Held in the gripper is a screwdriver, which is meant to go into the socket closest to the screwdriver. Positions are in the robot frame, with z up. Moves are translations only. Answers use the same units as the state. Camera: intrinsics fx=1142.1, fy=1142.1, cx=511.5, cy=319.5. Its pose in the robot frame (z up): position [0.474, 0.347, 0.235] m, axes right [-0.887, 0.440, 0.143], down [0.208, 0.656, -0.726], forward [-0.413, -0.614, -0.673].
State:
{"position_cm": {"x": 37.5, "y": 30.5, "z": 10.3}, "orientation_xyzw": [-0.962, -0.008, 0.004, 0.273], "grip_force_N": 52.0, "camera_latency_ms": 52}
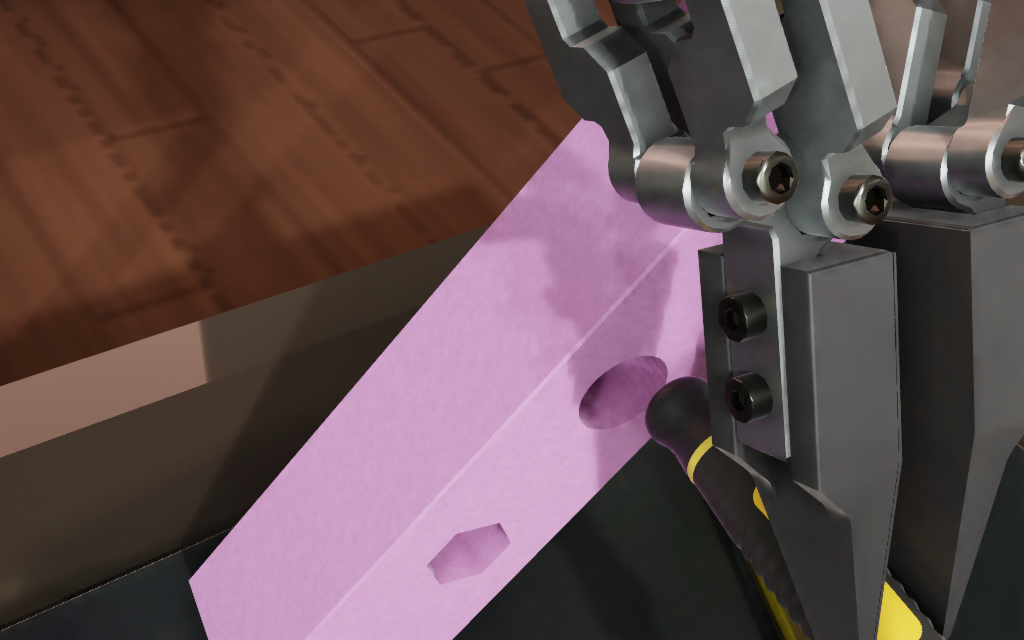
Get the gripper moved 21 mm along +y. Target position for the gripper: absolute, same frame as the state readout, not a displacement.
{"x": 37.5, "y": 32.6, "z": 10.3}
